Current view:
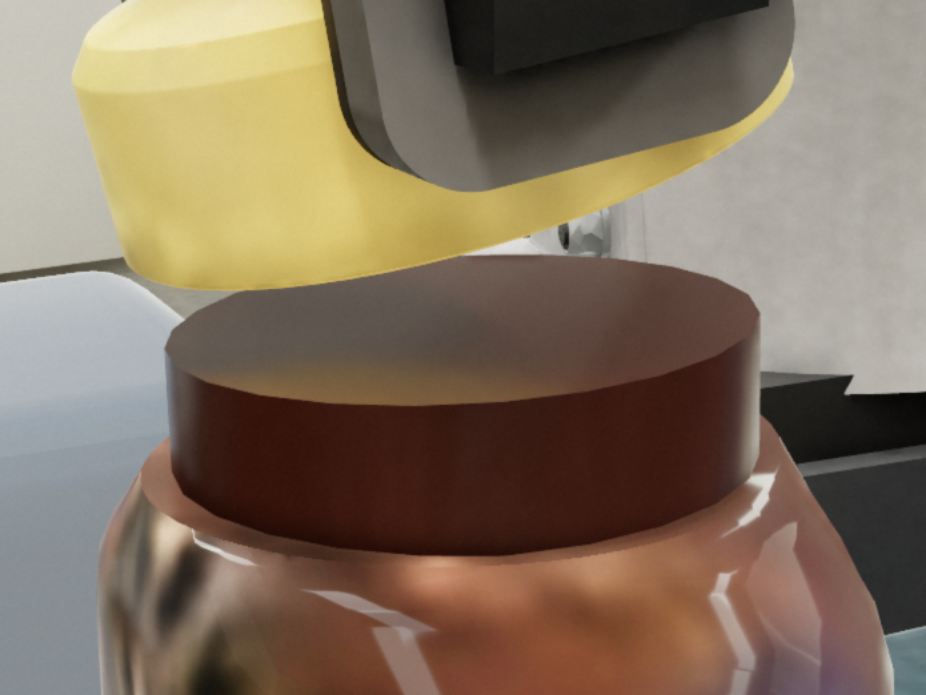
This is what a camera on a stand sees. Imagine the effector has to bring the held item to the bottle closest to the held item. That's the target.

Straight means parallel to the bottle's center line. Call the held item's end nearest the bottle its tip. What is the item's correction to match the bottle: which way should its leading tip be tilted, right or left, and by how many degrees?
Left, 13.0 degrees

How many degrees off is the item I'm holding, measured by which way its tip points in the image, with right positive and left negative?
13.0°

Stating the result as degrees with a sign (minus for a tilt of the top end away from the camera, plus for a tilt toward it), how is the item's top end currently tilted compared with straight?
+5.2°
